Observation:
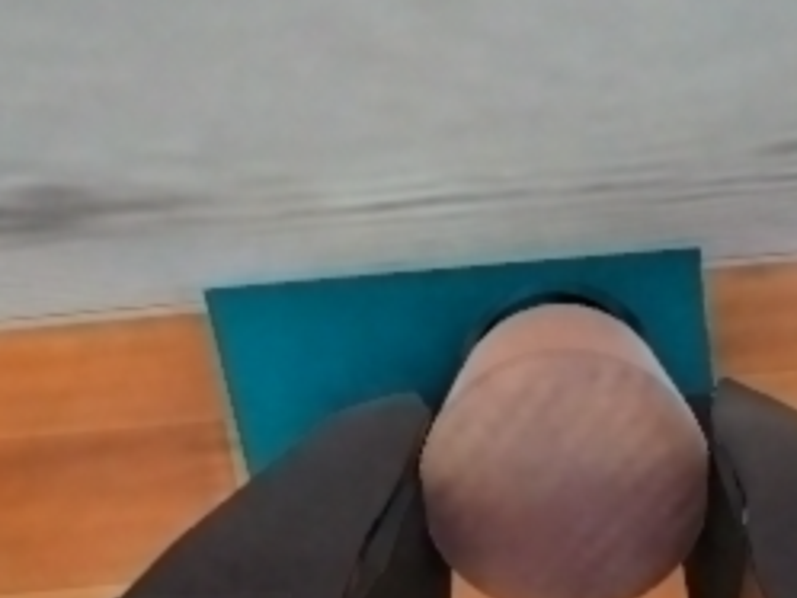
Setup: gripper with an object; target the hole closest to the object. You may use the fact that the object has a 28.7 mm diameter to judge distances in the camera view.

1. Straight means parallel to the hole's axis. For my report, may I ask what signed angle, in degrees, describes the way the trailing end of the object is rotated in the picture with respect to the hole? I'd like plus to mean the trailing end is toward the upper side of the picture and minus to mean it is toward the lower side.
-12°
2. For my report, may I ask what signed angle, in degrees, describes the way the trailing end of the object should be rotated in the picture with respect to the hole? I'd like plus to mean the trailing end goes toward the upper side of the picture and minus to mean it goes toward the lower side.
+12°
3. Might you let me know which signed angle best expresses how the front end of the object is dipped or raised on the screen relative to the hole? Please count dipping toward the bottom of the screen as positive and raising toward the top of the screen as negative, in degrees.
-12°
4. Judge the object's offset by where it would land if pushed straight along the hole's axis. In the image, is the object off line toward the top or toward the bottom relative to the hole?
Toward the bottom
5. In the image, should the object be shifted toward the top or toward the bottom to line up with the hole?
Toward the top
